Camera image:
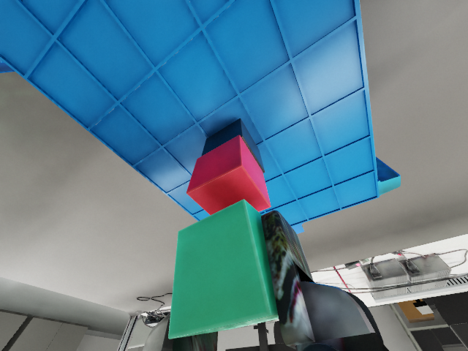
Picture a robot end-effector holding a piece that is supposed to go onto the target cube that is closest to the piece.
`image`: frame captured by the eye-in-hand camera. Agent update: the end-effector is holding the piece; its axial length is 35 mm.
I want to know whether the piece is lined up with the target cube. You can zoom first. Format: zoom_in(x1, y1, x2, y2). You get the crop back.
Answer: zoom_in(70, 100, 310, 340)
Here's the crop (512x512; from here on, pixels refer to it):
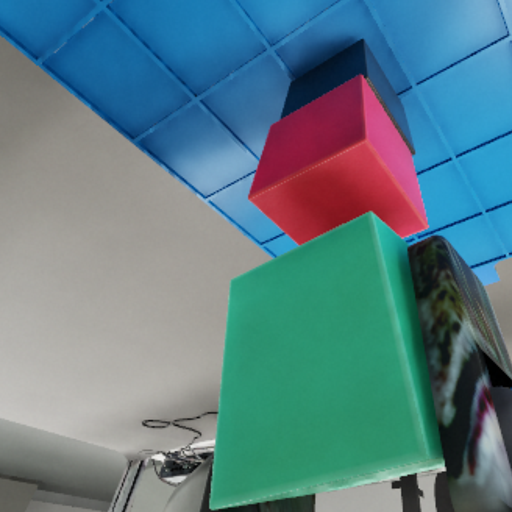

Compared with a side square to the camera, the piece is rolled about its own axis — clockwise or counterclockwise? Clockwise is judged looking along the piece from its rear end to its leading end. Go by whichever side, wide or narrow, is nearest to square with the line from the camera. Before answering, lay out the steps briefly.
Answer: Across its leading end, its midline runs from (283, 301) to (411, 245)
Square to the camera, that would run from (266, 287) to (417, 262)
So it's rolled about 30° counterclockwise
Answer: counterclockwise

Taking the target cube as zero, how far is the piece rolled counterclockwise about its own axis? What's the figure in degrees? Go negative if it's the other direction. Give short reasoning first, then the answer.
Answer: Across its leading end, its midline runs from (283, 301) to (411, 245)
Matched to the target cube, that would run from (282, 300) to (412, 245)
So it's rolled about 2° counterclockwise
Answer: 2

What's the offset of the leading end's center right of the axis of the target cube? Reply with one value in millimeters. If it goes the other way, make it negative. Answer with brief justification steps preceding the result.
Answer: Leading end at (343, 274), target cube at (341, 214)
Gap along the axis ≈ 16.9 mm
Pushed straight on, it lands at (343, 219)
Its miss has a component of 2.1 px right
Scale that way ≈ 3.78 px/mm
Offset = 2.1 / 3.78 = 0.6 mm
Answer: 0.6

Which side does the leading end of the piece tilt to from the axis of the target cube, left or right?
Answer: left

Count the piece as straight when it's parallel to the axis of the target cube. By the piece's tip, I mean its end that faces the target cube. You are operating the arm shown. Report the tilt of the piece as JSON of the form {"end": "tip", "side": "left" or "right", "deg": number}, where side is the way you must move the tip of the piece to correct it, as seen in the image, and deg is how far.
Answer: {"end": "tip", "side": "right", "deg": 8}

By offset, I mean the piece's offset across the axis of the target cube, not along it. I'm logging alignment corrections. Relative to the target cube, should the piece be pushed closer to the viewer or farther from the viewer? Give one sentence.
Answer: It should be pushed closer to the viewer.

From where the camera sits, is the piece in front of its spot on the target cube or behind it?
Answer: behind

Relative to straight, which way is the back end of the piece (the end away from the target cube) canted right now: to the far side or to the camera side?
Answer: Far side

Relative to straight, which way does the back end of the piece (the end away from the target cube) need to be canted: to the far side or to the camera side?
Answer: Camera side

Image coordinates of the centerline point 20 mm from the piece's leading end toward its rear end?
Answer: (357, 373)

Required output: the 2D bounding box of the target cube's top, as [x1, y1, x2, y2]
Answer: [244, 137, 430, 270]

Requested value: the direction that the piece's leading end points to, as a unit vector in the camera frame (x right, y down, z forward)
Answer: [-0.15, -0.71, 0.69]

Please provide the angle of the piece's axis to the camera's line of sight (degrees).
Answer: 64

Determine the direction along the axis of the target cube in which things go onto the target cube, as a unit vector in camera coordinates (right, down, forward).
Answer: [-0.01, -0.61, 0.79]

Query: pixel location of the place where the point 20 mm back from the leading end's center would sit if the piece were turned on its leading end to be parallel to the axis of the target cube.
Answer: (342, 369)

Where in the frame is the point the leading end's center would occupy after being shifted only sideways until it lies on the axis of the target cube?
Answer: (340, 269)

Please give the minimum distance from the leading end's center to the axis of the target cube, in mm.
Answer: 2.2
